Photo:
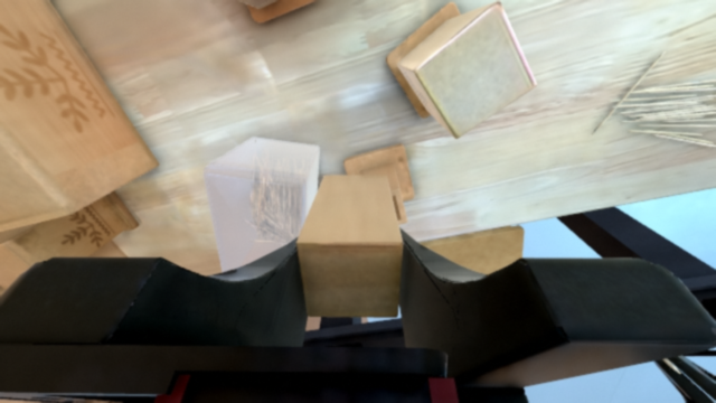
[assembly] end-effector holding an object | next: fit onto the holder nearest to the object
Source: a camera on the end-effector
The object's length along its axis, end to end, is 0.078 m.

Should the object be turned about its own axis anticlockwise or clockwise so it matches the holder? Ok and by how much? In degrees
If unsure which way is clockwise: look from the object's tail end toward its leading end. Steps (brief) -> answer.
Across its leading end, its midline runs from x=325, y=203 to x=386, y=203
Matched to the holder, that would run from x=327, y=210 to x=385, y=196
So it's rolled about 15° clockwise
Final answer: 15° anticlockwise
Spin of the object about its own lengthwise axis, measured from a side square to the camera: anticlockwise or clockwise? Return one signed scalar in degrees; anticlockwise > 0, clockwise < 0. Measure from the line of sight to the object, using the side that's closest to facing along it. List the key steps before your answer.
Across its leading end, its midline runs from x=325, y=203 to x=386, y=203
Square to the camera, that would run from x=325, y=201 to x=386, y=205
So it's rolled about 4° anticlockwise
Final answer: 4
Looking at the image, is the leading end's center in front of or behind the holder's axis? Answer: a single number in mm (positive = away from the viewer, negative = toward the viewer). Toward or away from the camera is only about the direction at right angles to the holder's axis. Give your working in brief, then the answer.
Leading end at x=355, y=203, holder at x=383, y=211
Gap along the axis ≈ 7.7 mm
Pushed straight on, it lands at x=356, y=198
Its miss has a component of 14.1 px toward the viewer
Scale that way ≈ 1.16 px/mm
Offset = 14.1 / 1.16 = 12.2 mm
Final answer: -12.2
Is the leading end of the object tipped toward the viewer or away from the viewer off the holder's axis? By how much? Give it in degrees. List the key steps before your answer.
Leading end at x=355, y=203
50 mm back along its center line: x=353, y=245
If it were straight, that would be at x=352, y=251
The difference has a component of 6.3 px toward the viewer
At about 1.46 px/mm, that's 6.3 / 1.46 = 4.3 mm
Its tail end leans asin(4.3 / 50) = 5° that way, so its leading end points away from the viewer
Final answer: 5° away
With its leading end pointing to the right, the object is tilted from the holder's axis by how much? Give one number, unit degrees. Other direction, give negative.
-1
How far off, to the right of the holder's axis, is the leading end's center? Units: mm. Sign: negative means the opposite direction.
-19.8
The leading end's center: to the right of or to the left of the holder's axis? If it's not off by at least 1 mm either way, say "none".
left
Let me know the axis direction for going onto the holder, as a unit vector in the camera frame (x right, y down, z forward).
[0.03, -0.51, 0.86]
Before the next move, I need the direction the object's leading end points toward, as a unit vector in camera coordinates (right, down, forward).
[0.02, -0.43, 0.90]
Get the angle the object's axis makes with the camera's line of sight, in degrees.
26
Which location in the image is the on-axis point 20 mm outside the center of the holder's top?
x=385, y=227
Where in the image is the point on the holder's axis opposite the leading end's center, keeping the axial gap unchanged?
x=384, y=217
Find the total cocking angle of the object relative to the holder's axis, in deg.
5
